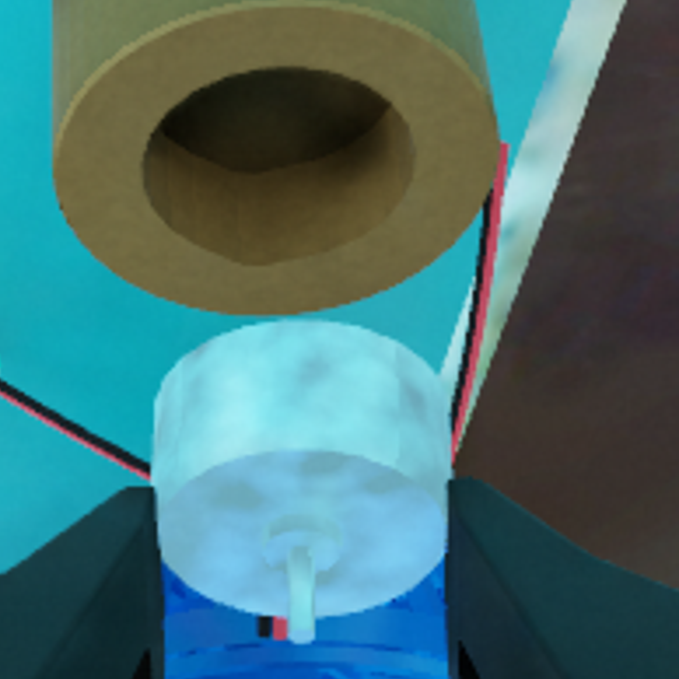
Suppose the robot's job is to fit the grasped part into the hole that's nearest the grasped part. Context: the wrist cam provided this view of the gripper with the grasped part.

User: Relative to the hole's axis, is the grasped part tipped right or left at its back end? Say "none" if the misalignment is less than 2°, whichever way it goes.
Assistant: Left
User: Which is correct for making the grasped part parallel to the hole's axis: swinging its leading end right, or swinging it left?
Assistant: Left
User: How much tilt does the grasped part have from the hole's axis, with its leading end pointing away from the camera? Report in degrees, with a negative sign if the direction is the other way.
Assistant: -0.8
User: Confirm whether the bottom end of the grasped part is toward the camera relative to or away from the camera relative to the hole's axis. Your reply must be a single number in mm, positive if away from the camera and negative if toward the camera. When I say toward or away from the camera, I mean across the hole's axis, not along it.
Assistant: 0.3
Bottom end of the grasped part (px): (301, 414)
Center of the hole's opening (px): (277, 170)
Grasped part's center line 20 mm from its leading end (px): (301, 624)
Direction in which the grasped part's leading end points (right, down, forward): [0.00, -0.70, 0.72]
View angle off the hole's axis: 45.7°
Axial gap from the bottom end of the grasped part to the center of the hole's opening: 27.6 mm
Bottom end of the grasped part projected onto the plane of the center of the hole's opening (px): (278, 173)
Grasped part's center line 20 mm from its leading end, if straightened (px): (321, 621)
